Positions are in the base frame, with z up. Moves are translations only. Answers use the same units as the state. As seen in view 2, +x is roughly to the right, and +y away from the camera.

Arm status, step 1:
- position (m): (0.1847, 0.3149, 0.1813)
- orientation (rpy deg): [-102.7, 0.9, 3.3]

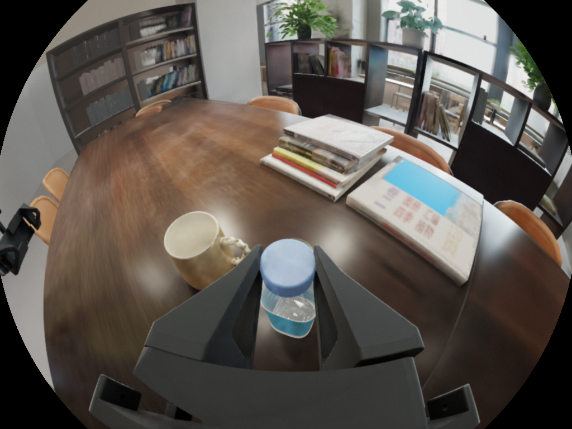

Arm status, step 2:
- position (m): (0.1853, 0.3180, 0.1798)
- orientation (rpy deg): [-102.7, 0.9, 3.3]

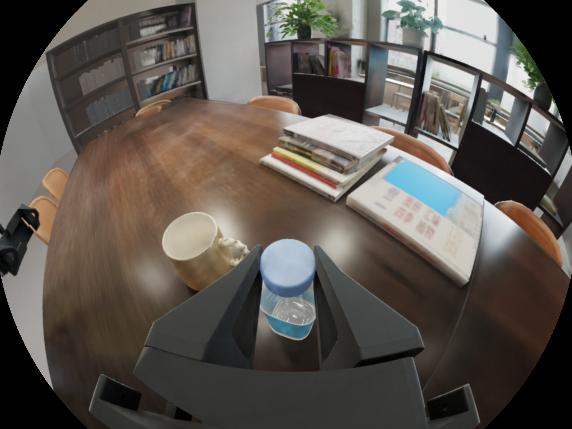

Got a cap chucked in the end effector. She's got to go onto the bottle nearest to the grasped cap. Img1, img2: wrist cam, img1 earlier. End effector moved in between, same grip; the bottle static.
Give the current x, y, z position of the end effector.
(0.1853, 0.3180, 0.1798)
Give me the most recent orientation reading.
[-102.7, 0.9, 3.3]
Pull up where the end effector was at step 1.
(0.1847, 0.3149, 0.1813)
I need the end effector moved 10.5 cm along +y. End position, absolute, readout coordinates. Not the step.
(0.1853, 0.4230, 0.1798)
